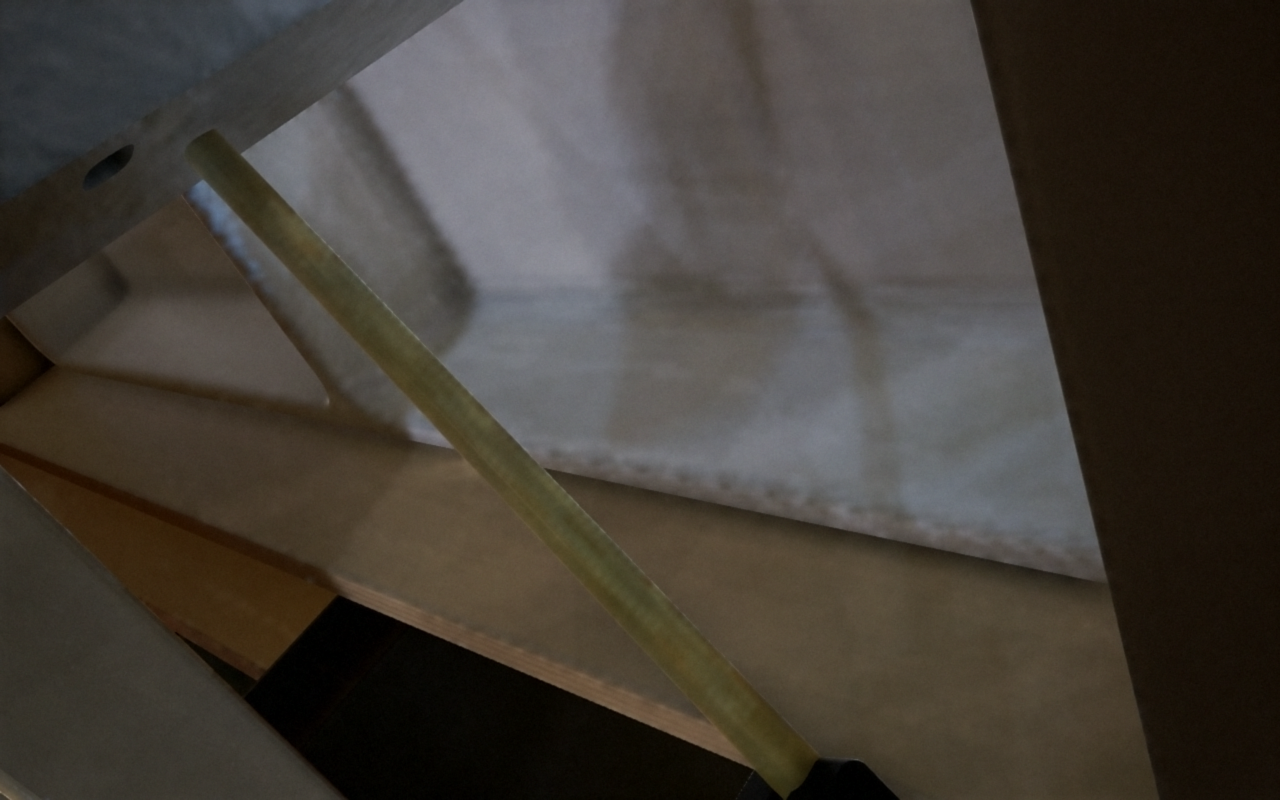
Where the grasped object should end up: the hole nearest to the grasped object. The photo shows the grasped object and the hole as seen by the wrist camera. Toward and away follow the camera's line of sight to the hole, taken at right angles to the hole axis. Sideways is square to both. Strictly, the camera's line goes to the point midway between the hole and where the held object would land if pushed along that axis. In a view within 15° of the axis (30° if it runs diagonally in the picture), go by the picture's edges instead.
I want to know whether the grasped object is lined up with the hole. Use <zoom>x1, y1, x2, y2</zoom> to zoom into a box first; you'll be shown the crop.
<zoom>20, 50, 360, 390</zoom>
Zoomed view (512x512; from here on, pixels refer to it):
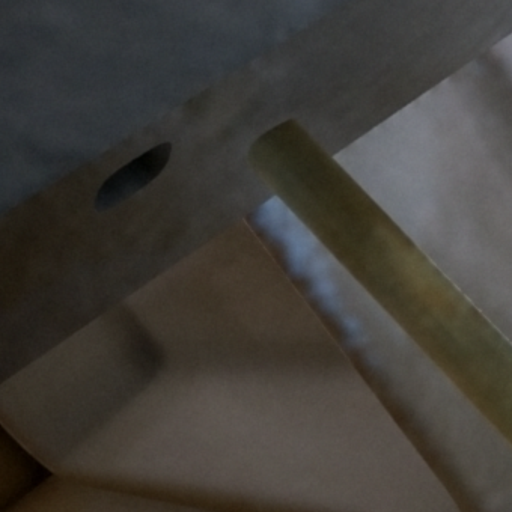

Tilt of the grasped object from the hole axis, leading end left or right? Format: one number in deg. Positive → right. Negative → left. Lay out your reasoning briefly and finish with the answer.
Leading end at (271, 141)
10 mm back along its center line: (377, 253)
If it were straight, that would be at (381, 254)
The difference has a component of 2.4 px left
At about 14.69 px/mm, that's 2.4 / 14.69 = 0.2 mm
Its rear end leans asin(0.2 / 10) = 1° that way, so its leading end points right
Answer: 1

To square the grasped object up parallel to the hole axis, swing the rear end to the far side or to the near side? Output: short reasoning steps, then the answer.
If it were straight, the grasped object would be seen about 77° from end-on
It's seen about 71° from end-on
Its rear end leans 77 - 71 = 6° to the near side, so its leading end points to the far side
Answer: Far side

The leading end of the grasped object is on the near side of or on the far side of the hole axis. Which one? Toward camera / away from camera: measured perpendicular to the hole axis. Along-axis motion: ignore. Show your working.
Leading end at (271, 141), hole at (133, 177)
Gap along the axis ≈ 1.7 mm
Pushed straight in, it lands at (253, 122)
Its miss has a component of 34.4 px to the far side
Scale that way ≈ 4.46 px/mm
Offset = 34.4 / 4.46 = 7.7 mm
Answer: Far side

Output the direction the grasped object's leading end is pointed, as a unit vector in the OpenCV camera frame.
[-0.67, -0.73, -0.12]
